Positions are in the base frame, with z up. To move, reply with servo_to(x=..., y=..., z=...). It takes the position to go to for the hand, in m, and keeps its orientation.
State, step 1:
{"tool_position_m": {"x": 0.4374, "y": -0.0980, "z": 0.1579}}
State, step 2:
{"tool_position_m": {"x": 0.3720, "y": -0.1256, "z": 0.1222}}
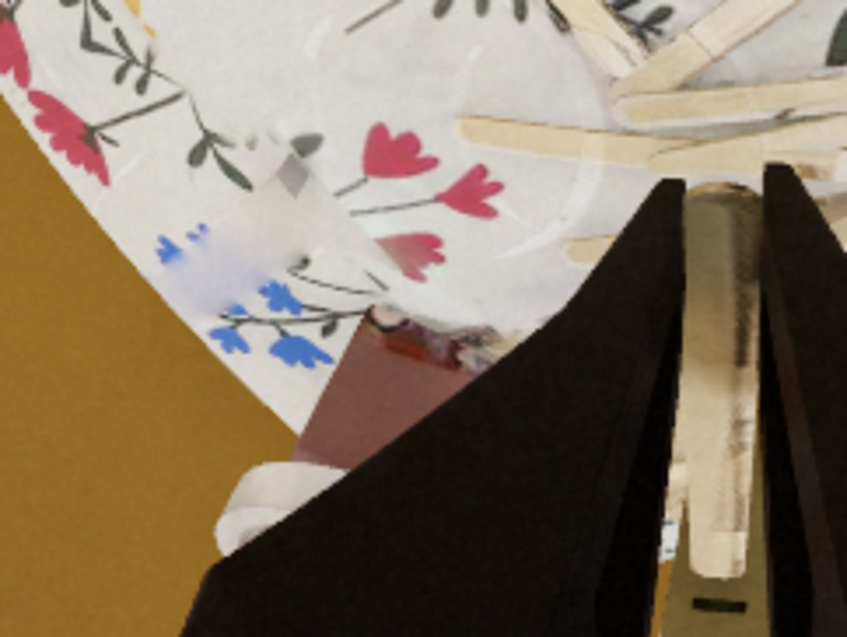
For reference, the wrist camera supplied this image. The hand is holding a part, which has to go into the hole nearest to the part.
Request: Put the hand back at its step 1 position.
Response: servo_to(x=0.4374, y=-0.0980, z=0.1579)
